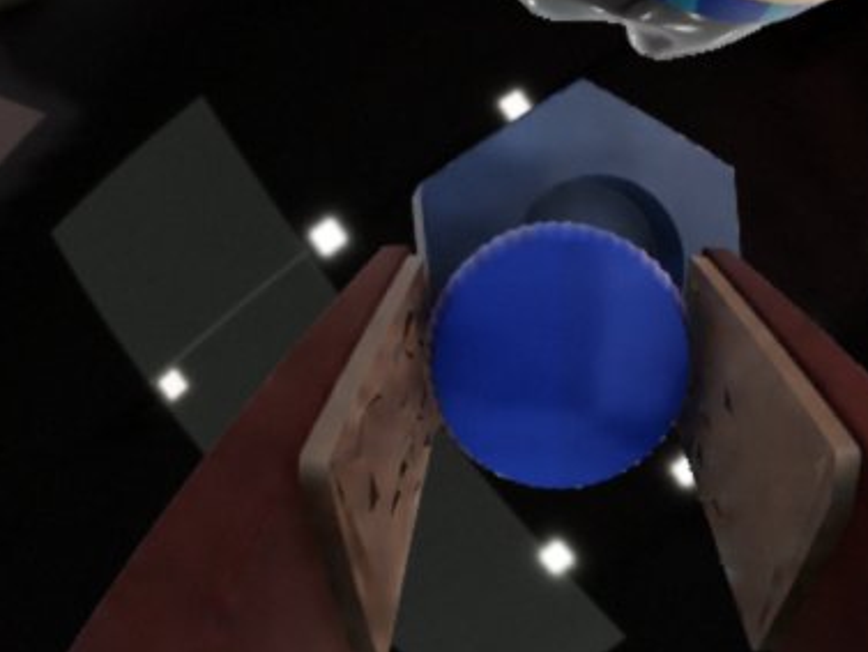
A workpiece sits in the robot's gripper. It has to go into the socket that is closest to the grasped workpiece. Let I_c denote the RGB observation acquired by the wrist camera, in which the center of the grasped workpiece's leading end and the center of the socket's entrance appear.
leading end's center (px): (554, 338)
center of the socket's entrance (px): (601, 269)
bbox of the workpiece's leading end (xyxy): [438, 221, 667, 445]
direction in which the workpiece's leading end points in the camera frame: [-0.02, -0.20, 0.98]
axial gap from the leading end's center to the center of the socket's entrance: 16.7 mm
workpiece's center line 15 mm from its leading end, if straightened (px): (594, 359)
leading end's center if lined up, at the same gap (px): (645, 273)
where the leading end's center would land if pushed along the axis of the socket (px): (524, 322)

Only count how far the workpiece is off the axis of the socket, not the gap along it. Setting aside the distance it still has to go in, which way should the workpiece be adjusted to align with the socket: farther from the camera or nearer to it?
Farther

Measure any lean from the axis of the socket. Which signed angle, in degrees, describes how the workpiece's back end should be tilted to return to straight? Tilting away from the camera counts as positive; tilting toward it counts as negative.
+12°

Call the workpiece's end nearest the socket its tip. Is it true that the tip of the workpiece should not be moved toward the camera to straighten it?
No

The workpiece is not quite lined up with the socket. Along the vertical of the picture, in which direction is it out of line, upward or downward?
Downward

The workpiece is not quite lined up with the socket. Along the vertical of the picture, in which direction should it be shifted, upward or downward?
Upward

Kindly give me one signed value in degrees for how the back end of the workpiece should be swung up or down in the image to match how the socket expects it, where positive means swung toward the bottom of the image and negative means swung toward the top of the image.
-7°

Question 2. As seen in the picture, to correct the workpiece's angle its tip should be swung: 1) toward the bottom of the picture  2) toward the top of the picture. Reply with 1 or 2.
1
